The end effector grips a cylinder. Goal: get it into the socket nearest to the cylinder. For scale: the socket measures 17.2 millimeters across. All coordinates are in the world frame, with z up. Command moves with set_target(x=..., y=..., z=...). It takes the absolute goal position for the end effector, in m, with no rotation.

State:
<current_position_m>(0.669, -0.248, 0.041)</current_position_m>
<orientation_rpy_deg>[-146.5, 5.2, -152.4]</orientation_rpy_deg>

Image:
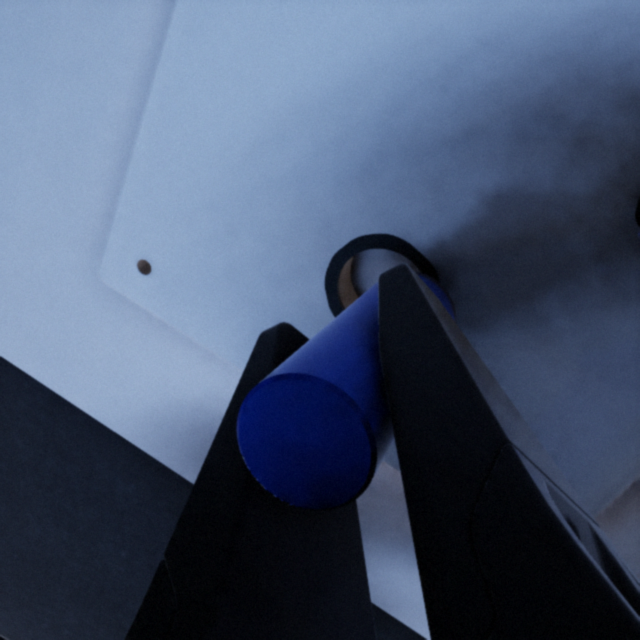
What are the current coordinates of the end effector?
(0.669, -0.248, 0.041)

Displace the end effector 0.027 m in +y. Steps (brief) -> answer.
Now at (0.669, -0.248, 0.041)
Move by (0.000, 0.027, 0.000)
x: 0.669 + 0.000 = 0.669
y: -0.248 + 0.027 = -0.221
z: 0.041 + 0.000 = 0.041
Answer: set_target(x=0.669, y=-0.221, z=0.041)

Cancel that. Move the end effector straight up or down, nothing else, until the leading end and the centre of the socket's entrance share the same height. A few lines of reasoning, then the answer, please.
Now at (0.669, -0.248, 0.041)
Move by (0.000, 0.000, -0.004)
x: 0.669 + 0.000 = 0.669
y: -0.248 + 0.000 = -0.248
z: 0.041 - 0.004 = 0.037
Answer: set_target(x=0.669, y=-0.248, z=0.037)
